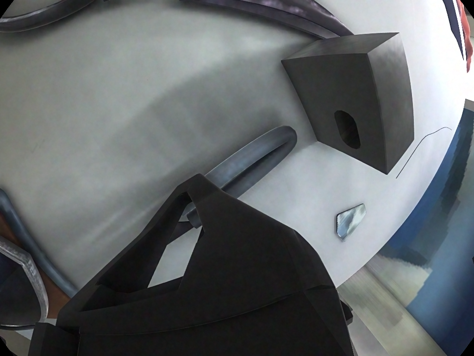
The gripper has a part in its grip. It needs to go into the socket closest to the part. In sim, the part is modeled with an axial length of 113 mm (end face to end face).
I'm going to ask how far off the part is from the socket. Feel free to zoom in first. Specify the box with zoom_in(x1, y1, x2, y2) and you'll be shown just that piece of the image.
zoom_in(160, 10, 380, 230)
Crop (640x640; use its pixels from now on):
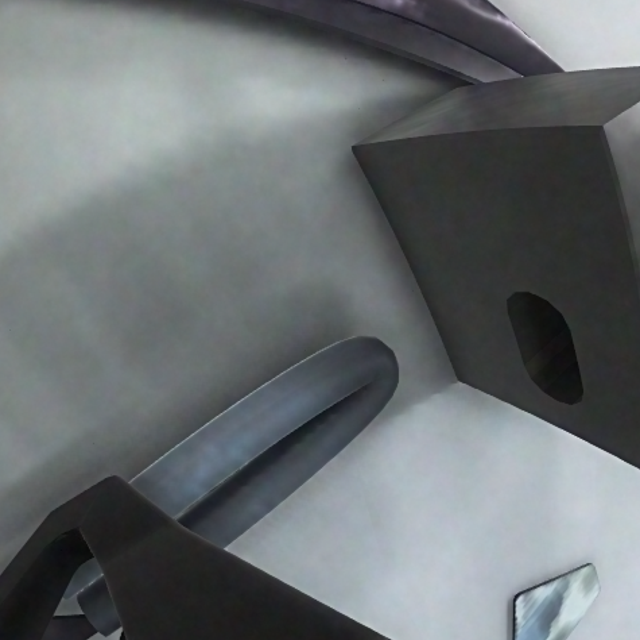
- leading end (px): [390, 353]
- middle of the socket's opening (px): [545, 350]
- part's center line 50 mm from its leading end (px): [167, 524]
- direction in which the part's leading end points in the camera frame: [0.79, -0.61, 0.07]
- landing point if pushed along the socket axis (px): [469, 291]
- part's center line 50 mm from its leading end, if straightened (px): [171, 525]
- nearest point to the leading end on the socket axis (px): [466, 420]
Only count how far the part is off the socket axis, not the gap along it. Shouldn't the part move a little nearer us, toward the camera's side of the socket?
Yes
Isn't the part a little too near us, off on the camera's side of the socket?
No
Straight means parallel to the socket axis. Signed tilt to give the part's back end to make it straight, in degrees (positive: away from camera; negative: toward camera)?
+4°
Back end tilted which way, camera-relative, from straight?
Toward the camera.
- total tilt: 4°
